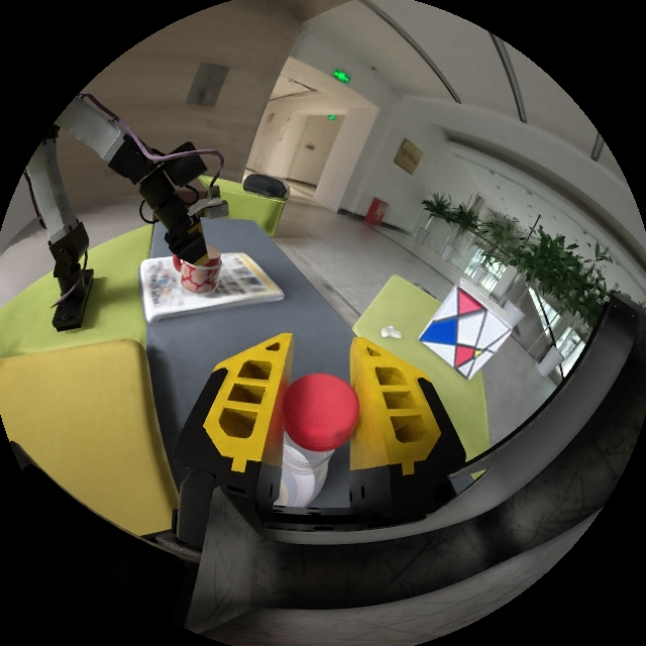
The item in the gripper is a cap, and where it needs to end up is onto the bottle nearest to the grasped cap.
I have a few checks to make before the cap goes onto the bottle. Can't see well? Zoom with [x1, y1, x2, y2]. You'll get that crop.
[240, 360, 370, 490]
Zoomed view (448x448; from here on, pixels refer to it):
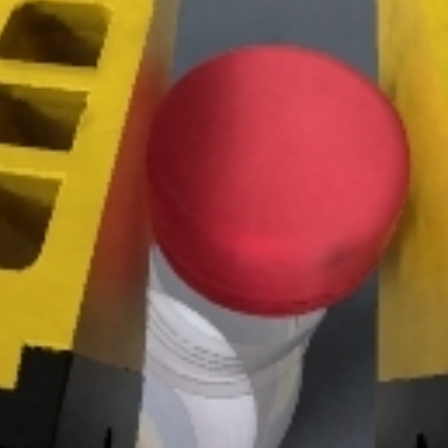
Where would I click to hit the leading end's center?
[271, 209]
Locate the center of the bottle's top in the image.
[240, 264]
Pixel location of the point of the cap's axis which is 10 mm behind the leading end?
[276, 169]
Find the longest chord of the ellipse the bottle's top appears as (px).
199
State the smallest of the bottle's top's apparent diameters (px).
170
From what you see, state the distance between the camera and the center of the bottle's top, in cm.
11.6 cm
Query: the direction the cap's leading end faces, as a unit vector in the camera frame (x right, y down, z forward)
[-0.08, 0.80, 0.59]
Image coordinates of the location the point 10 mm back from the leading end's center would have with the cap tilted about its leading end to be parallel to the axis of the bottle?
[298, 172]
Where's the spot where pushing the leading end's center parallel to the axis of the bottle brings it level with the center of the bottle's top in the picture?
[241, 248]
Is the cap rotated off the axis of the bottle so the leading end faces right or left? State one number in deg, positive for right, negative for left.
15
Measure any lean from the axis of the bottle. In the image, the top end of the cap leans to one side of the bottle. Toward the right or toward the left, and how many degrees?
Toward the left, 15°
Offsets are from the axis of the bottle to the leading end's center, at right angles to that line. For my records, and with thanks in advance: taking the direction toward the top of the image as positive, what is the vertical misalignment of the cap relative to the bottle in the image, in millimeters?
+2.5 mm
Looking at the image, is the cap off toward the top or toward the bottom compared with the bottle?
It's off toward the top of the image.
